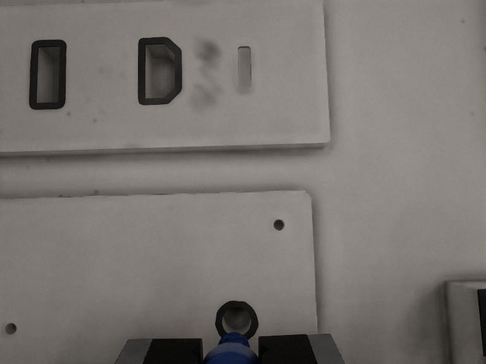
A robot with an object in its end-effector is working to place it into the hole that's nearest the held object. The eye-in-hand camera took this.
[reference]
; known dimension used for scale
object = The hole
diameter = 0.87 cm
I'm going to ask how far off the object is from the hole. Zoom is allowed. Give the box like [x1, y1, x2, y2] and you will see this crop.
[190, 264, 290, 364]
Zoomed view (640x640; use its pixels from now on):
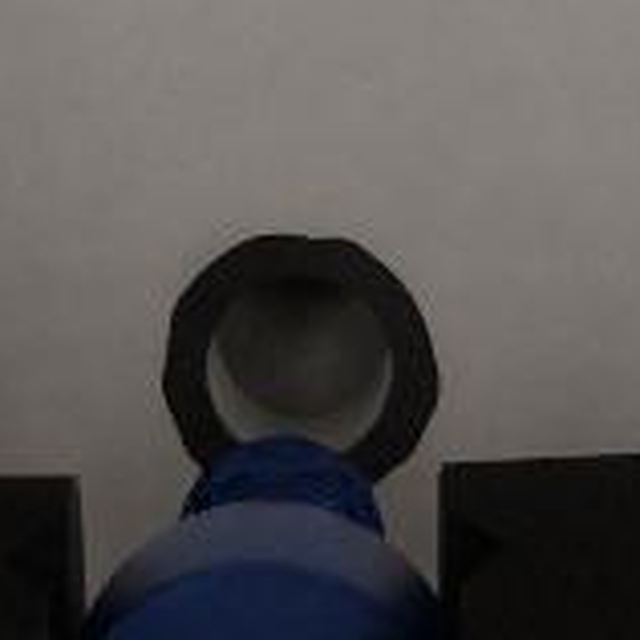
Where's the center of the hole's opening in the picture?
(299, 370)
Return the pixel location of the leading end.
(280, 539)
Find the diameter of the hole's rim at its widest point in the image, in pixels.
194 px
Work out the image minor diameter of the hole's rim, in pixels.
186 px
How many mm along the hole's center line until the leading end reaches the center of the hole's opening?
Unclear when looking along the axis: roughly 12 to 26 mm. A look from the side would help.
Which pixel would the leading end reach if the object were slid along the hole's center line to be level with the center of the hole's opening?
(293, 417)
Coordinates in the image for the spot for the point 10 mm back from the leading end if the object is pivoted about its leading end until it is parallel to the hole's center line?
(272, 617)
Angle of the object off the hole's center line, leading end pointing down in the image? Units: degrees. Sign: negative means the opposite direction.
+1
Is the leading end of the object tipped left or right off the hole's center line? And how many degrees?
0°
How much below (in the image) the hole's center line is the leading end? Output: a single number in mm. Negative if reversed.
+2.2
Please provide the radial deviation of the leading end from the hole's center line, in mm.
2.2 mm
